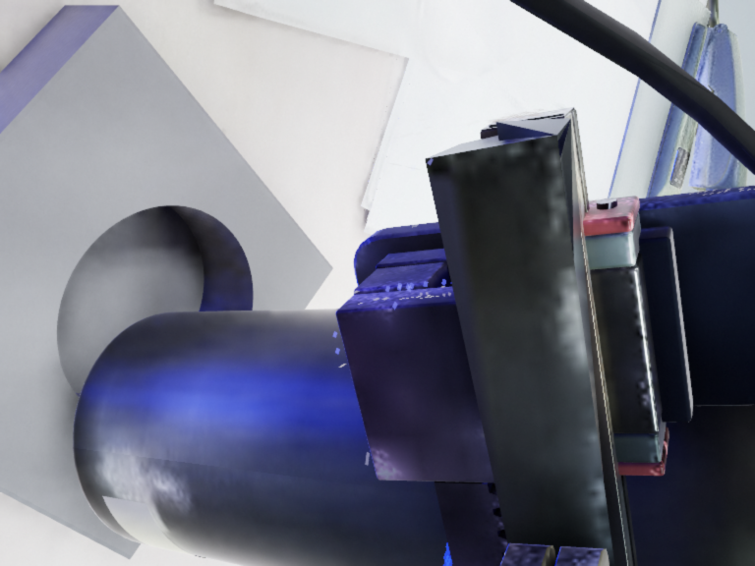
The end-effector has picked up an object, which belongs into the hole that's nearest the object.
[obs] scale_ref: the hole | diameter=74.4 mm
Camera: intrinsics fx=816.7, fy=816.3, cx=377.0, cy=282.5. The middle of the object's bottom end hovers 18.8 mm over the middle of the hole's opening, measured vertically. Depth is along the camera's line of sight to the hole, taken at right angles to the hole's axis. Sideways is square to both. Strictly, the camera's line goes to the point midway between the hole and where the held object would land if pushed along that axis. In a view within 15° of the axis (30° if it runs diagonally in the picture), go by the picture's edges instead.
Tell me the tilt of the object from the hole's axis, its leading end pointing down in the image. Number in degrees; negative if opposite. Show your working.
Leading end at (165, 425)
50 mm back along its center line: (286, 436)
If it were straight, that would be at (266, 486)
The difference has a component of 52.8 px up in the image
At about 3.69 px/mm, that's 52.8 / 3.69 = 14.3 mm
Its rear end leans asin(14.3 / 50) = 17° that way, so its leading end points down in the image
Answer: 17

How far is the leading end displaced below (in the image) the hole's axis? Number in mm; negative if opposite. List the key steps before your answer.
Leading end at (165, 425), hole at (164, 316)
Gap along the axis ≈ 18.8 mm
Pushed straight in, it lands at (134, 406)
Its miss has a component of 93.7 px down in the image
Scale that way ≈ 3.08 px/mm
Offset = 93.7 / 3.08 = 30.4 mm
Answer: 30.4
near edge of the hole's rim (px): (76, 264)
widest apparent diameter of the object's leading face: 226 px
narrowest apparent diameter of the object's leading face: 170 px
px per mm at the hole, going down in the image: 3.0
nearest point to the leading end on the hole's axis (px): (197, 331)
